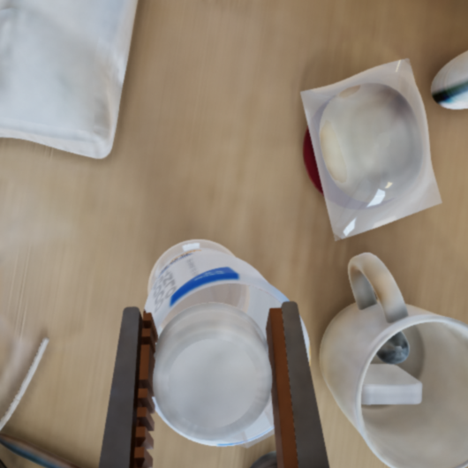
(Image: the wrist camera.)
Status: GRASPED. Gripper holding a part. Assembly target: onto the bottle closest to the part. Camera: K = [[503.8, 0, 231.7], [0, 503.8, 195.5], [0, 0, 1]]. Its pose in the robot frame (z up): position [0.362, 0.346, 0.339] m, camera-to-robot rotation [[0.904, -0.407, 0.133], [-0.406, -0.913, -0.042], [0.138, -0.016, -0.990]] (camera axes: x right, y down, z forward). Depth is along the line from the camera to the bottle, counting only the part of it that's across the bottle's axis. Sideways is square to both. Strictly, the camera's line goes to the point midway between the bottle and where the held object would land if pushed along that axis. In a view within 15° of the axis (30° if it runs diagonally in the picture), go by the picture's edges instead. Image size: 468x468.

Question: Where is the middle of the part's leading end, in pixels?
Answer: [211, 359]
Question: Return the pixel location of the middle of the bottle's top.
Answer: [245, 402]
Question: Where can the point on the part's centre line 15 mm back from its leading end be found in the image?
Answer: [212, 380]
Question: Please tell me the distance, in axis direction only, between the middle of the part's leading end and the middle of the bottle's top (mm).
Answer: 4.2 mm
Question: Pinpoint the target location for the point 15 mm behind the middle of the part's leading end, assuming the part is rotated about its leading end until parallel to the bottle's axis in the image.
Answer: [218, 379]
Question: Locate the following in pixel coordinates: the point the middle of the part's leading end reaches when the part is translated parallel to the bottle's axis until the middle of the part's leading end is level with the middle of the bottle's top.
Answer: [210, 354]
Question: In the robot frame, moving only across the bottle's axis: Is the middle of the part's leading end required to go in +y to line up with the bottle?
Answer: no
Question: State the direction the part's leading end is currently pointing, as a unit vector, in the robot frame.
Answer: [0.08, -0.02, -1.00]
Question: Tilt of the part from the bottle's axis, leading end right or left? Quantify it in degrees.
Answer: right, 5°
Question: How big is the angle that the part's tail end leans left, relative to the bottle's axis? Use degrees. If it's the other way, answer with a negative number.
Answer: 5
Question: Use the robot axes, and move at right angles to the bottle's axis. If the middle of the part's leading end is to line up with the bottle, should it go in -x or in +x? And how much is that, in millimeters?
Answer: +x, 3.3 mm
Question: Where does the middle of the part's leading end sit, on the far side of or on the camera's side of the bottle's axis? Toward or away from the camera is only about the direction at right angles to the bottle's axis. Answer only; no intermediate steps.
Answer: camera's side
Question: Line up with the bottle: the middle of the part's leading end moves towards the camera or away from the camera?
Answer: away
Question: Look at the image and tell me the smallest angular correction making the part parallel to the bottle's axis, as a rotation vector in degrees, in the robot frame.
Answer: [1, 5, 0]
